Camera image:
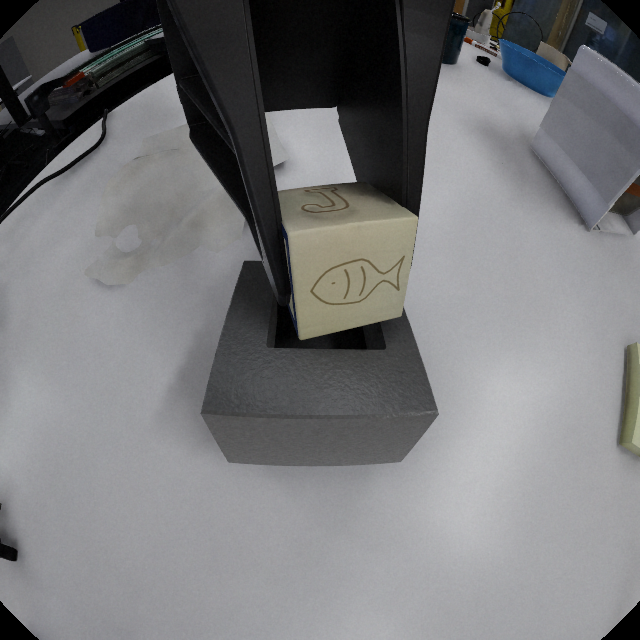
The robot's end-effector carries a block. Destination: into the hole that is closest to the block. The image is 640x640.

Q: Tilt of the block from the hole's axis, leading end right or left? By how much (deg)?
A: 5° right
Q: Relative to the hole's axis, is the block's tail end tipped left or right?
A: left
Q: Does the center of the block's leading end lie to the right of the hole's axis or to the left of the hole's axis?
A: right
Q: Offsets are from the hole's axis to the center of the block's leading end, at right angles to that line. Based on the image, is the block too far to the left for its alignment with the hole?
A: No
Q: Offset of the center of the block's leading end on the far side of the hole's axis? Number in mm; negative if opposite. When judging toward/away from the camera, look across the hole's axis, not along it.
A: 2.8
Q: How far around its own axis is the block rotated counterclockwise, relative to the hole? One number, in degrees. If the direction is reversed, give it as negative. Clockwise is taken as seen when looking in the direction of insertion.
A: 15
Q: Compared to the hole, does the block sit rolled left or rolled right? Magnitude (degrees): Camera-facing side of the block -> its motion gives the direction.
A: 15° right
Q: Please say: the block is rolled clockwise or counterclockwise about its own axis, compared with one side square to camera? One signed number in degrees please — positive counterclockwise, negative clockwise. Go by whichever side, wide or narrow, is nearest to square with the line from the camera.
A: 19
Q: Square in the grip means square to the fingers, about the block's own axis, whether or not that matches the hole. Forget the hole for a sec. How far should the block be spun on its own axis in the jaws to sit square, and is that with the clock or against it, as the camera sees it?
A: 2 degrees with the clock
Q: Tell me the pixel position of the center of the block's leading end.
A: (335, 296)
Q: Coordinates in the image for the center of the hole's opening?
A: (324, 308)
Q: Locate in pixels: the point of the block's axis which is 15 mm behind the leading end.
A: (335, 251)
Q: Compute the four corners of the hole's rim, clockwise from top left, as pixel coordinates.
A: (276, 277), (368, 280), (387, 349), (265, 347)
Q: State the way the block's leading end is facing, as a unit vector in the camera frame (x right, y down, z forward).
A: [0.03, 0.74, 0.67]
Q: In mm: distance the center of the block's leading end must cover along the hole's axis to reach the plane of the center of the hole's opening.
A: 2.9 mm
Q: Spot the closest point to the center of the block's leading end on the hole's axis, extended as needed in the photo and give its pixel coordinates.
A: (325, 301)
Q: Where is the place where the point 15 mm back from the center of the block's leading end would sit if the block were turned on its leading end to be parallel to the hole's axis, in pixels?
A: (341, 251)
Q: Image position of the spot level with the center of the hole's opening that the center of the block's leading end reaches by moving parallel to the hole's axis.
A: (334, 303)
